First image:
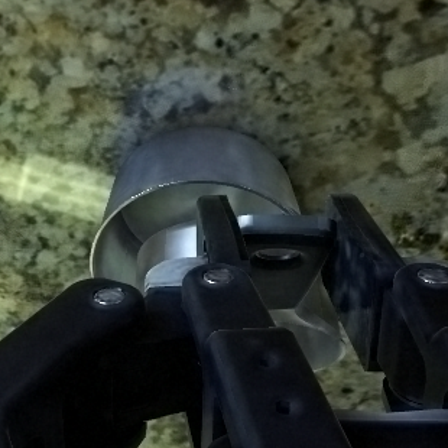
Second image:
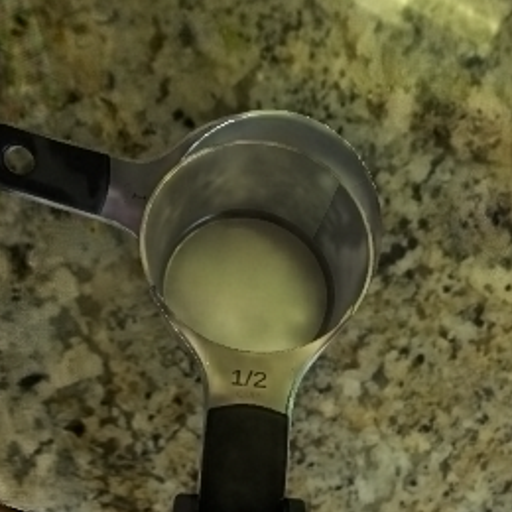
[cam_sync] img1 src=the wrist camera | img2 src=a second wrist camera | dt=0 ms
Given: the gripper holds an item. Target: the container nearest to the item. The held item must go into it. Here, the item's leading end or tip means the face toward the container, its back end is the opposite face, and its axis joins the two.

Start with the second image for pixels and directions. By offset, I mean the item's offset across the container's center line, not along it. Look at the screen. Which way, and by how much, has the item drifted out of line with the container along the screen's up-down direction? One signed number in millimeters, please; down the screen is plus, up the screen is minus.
+20.5 mm

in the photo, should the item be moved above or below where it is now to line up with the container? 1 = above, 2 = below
1

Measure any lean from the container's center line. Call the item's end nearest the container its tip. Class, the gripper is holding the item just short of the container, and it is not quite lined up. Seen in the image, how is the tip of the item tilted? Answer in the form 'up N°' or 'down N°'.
down 25.5°

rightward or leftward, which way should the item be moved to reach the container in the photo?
rightward

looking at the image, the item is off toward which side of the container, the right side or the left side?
the left side
